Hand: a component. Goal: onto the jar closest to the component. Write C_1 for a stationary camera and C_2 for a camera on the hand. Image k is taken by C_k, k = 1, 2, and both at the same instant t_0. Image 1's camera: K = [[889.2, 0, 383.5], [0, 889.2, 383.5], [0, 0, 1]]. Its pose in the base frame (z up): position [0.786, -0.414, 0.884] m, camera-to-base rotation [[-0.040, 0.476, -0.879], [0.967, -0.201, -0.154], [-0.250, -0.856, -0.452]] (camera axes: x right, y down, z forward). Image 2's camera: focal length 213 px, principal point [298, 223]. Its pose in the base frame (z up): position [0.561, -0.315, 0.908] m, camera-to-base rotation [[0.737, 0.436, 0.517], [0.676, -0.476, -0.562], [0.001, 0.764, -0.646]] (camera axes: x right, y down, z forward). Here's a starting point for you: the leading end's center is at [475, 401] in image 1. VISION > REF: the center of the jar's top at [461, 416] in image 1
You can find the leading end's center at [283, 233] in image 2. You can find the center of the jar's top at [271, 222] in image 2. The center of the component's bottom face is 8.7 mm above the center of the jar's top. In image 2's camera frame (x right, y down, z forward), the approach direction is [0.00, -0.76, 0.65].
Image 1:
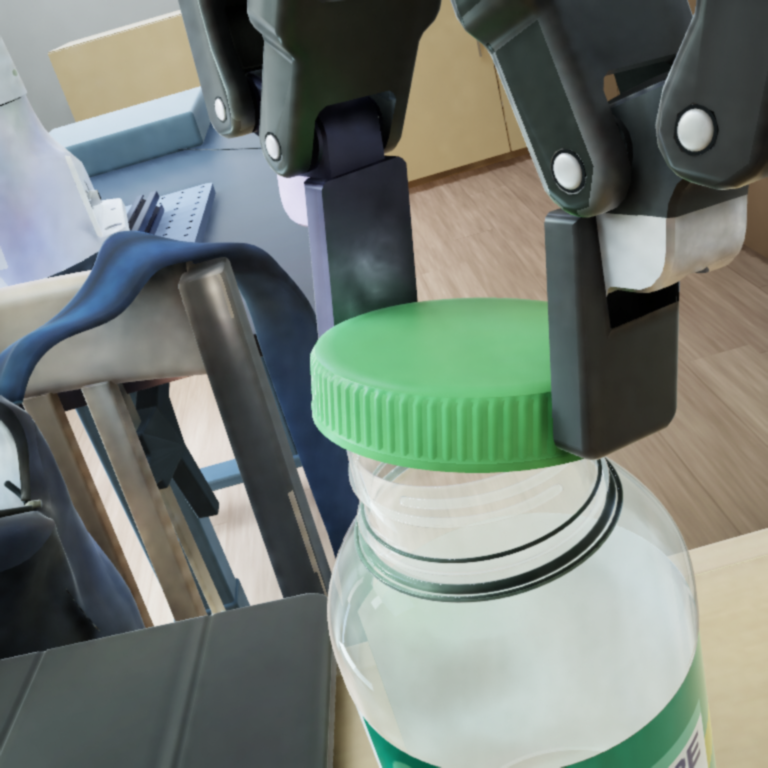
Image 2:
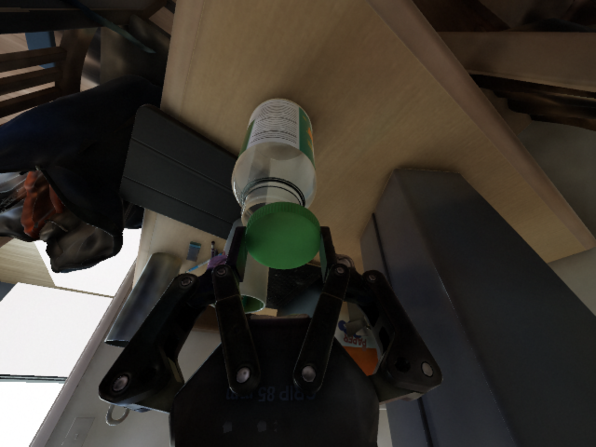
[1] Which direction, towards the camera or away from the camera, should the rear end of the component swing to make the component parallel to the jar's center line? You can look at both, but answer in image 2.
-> away
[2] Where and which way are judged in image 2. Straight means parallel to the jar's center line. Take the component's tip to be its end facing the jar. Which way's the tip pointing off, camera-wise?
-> Away from the camera.
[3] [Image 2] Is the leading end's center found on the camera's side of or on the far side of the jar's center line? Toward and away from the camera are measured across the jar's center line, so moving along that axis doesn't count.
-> far side
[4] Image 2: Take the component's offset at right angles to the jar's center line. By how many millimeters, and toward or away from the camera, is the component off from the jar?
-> 2.8 mm away from the camera.
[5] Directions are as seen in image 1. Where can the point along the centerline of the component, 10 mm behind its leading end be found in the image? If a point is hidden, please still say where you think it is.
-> [475, 348]
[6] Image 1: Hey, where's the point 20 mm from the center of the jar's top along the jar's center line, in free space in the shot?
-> [439, 326]
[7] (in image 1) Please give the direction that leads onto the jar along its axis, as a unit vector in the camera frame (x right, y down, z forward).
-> [0.25, 0.86, 0.45]
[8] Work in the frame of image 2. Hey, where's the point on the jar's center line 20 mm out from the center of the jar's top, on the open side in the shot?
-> [269, 242]
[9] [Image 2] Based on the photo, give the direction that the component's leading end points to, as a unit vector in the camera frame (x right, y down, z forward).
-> [-0.03, -0.58, 0.81]
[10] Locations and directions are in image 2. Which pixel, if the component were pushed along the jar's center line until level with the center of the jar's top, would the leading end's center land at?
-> [284, 225]
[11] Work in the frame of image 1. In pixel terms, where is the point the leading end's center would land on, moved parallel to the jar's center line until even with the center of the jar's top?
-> [485, 440]
